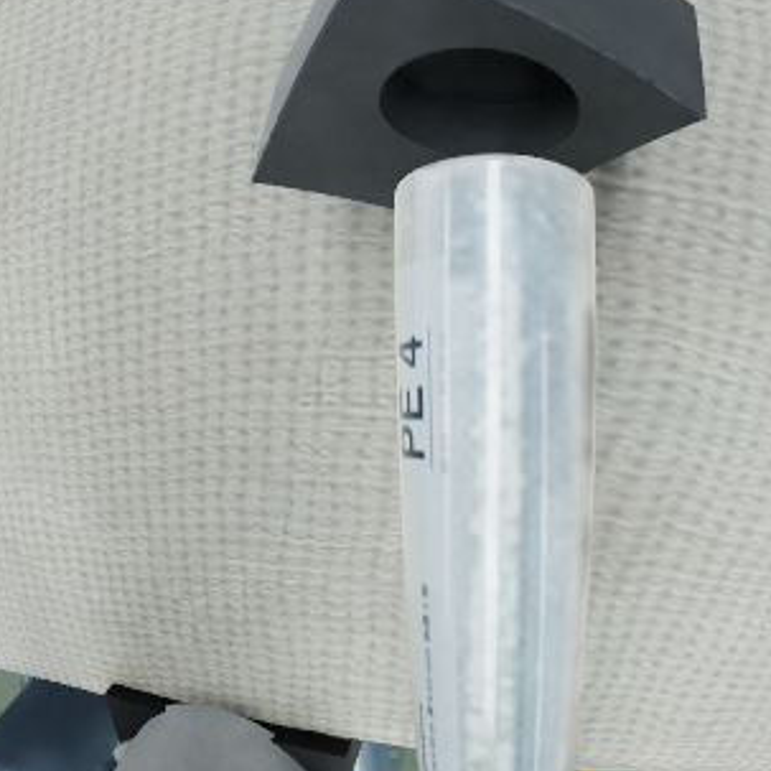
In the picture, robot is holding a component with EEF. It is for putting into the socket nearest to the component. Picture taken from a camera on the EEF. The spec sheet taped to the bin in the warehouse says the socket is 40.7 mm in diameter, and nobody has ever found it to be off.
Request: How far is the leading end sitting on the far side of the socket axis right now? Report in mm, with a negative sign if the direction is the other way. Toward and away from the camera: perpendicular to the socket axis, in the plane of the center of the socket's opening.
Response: -0.4
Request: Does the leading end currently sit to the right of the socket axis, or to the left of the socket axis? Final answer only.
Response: Right
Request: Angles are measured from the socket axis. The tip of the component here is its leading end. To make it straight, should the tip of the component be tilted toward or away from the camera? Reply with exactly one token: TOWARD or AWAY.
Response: AWAY
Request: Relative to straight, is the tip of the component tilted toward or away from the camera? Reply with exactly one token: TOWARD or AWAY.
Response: TOWARD
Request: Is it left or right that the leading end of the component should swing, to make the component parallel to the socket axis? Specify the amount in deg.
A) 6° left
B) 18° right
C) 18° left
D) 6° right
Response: D
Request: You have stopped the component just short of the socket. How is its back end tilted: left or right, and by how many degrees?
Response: Right, 6°
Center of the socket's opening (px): (479, 109)
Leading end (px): (493, 188)
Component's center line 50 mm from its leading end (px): (497, 433)
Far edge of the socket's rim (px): (475, 157)
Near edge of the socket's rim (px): (483, 48)
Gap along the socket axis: 20.7 mm
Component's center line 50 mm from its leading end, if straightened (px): (471, 431)
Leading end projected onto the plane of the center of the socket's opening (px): (501, 110)
